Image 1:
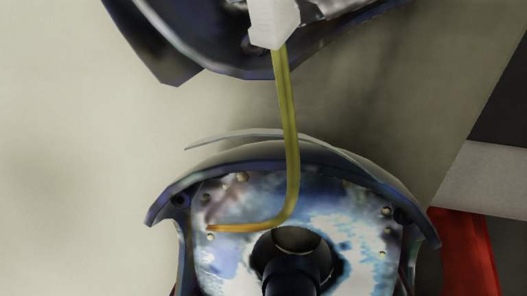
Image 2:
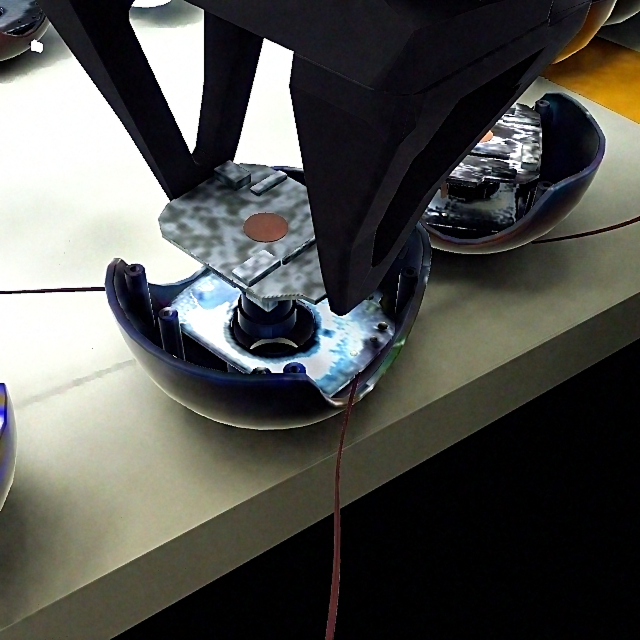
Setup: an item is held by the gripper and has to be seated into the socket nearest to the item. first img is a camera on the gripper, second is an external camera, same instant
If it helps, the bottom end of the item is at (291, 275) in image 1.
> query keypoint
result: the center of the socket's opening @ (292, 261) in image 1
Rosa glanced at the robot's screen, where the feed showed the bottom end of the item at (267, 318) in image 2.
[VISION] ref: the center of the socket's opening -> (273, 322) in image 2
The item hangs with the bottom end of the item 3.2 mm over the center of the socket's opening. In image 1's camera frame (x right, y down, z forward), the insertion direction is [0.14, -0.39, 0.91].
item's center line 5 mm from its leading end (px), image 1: (291, 287)
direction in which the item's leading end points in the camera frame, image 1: [0.09, -0.43, 0.90]
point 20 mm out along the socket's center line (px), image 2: (271, 267)
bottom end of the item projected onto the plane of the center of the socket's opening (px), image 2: (267, 327)
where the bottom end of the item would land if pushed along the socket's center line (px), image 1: (292, 268)

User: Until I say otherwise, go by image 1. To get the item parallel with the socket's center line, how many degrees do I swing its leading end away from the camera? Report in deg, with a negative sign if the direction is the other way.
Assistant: 2

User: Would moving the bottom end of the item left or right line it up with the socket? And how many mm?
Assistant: 0 mm

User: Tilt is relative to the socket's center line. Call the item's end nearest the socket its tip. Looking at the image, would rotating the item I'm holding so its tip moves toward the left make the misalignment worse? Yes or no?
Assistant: Yes

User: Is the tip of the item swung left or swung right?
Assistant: It's swung left.

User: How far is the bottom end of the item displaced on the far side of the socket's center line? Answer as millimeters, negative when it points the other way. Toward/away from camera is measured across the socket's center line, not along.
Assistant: 3
